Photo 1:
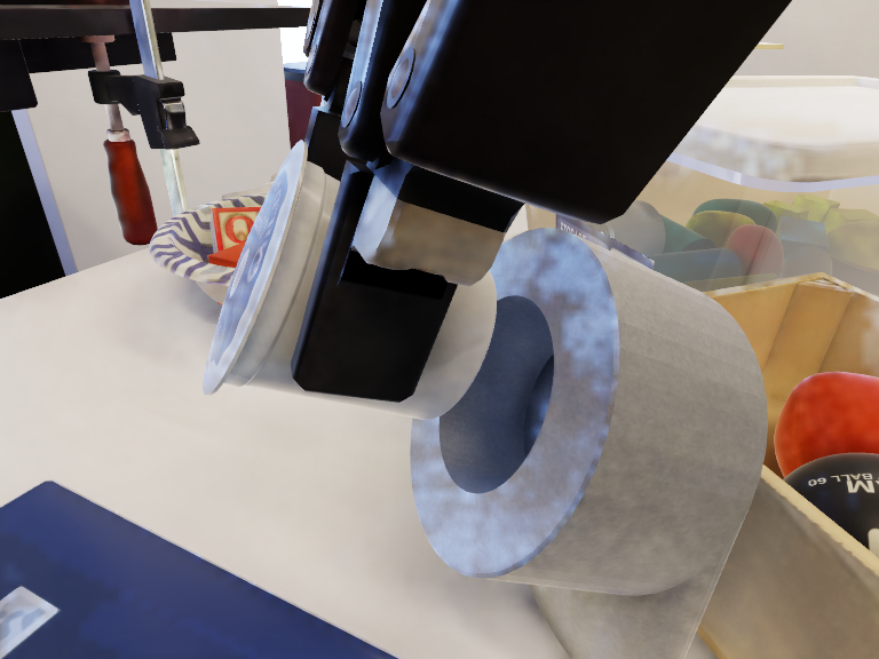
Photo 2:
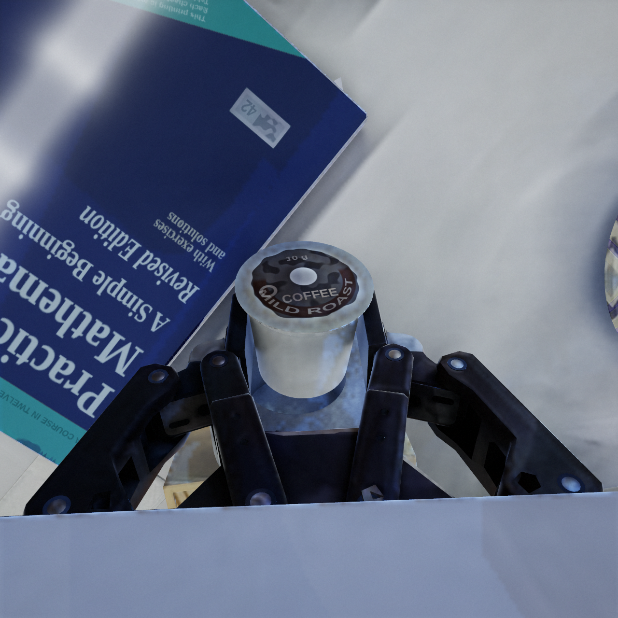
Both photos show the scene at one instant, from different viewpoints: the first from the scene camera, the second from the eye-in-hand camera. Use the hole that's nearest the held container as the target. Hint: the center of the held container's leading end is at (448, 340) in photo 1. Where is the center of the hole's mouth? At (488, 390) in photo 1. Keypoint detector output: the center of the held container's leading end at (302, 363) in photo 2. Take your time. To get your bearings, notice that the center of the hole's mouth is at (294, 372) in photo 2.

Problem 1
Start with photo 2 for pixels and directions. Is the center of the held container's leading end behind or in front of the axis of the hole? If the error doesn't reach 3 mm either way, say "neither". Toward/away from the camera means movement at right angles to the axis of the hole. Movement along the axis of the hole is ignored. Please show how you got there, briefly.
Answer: Photo 2: leading end at (302, 363), hole at (294, 372)
Photo 1: leading end at (448, 340), hole at (488, 390)
Let g be the gap along the axis, d the offset away from photo 2's camera, and s the offset to the right in photo 2
s ≈ 3.5 mm
In photo 2 it looks 3.8 mm out along the axis: 0.68 g + 0.73 d - 0.01 s = 3.8
In photo 1 it looks -8.5 mm across the axis (down is positive): 0.87 d - 0.5 s = -8.5
Solving: g = 14.0 mm, d = -7.8 mm
So: in front

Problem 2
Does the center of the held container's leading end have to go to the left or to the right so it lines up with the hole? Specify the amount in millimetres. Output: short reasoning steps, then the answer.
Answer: Leading end at (302, 363), hole at (294, 372)
Gap along the axis ≈ 14.1 mm
Pushed straight in, it lands at (302, 386)
Its miss has a component of 7.9 px to the right
Scale that way ≈ 2.25 px/mm
Offset = 7.9 / 2.25 = 3.5 mm
So: 3.5 mm left

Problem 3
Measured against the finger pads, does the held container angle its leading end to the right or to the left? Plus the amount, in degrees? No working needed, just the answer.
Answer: 2 deg left

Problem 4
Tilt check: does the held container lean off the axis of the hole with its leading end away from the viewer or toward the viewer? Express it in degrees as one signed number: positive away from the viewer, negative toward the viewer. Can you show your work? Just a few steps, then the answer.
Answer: Leading end at (302, 363)
30 mm back along its center line: (303, 312)
If it were straight, that would be at (303, 309)
The difference has a component of 2.9 px toward the viewer
At about 1.7 px/mm, that's 2.9 / 1.7 = 1.7 mm
Its back end leans asin(1.7 / 30) = 3° that way, so its leading end points away from the viewer
So: 3
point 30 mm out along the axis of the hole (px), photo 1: (371, 358)
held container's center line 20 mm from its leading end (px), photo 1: (369, 309)
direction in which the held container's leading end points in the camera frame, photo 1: [0.84, 0.32, 0.44]
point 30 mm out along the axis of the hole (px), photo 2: (294, 323)
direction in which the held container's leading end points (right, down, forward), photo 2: [-0.02, 0.72, 0.69]
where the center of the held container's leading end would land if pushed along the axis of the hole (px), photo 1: (500, 356)
